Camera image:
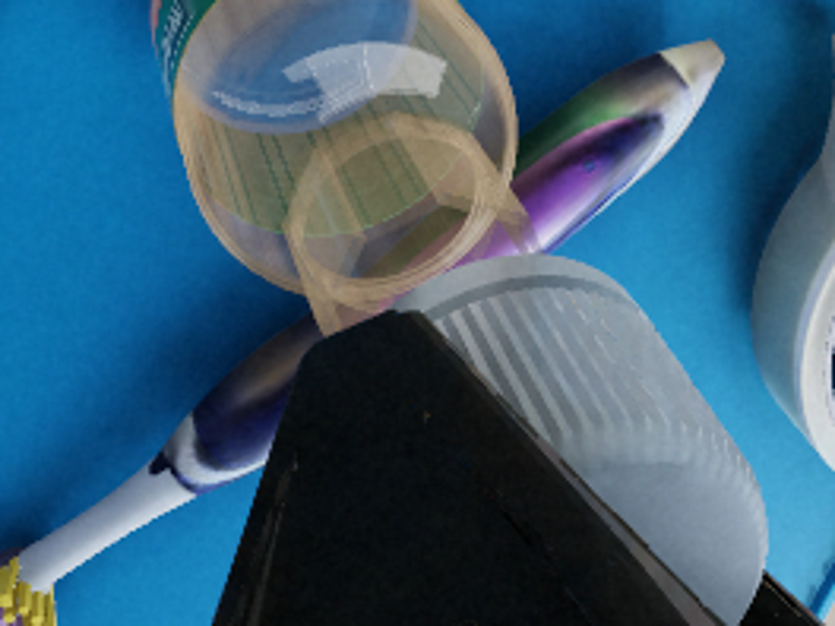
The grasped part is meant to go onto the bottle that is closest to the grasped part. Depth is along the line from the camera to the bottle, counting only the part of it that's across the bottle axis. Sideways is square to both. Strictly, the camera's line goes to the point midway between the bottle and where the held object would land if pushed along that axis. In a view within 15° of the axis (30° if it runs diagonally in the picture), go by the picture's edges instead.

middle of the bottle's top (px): (440,303)
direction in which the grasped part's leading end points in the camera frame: [-0.31, -0.41, 0.86]
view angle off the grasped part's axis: 45°
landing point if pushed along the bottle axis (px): (423,273)
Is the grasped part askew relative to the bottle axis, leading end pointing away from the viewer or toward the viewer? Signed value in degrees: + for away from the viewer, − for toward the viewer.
-4
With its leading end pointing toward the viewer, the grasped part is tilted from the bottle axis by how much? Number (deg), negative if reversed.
4
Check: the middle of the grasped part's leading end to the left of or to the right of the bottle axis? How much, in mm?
left, 0.1 mm
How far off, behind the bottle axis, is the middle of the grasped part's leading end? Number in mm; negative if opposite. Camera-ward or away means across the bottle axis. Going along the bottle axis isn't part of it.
-4.5
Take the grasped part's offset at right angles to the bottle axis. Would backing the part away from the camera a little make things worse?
No
